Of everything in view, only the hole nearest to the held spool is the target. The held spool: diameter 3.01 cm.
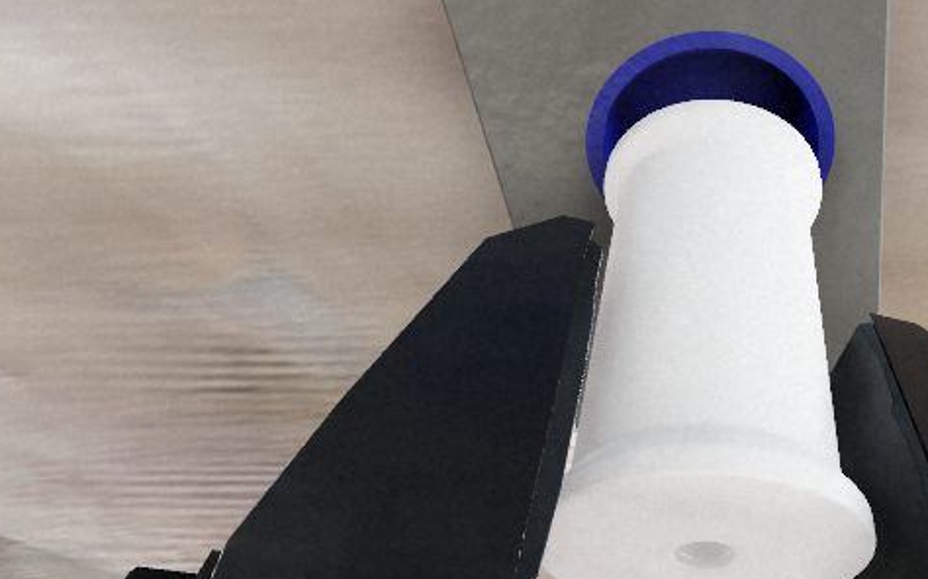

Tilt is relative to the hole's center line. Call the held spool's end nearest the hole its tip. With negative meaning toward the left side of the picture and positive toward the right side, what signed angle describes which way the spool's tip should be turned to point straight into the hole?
-3°
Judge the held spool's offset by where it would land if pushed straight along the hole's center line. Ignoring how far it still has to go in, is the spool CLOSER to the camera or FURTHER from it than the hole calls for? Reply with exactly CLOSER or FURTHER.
FURTHER
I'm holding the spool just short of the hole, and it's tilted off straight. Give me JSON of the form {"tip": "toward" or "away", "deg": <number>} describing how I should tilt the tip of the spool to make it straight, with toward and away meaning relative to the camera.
{"tip": "away", "deg": 9}
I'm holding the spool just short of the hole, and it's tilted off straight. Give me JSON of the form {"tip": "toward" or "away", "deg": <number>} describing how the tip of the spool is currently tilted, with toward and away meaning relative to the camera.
{"tip": "toward", "deg": 9}
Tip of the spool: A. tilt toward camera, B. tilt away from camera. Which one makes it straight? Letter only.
B
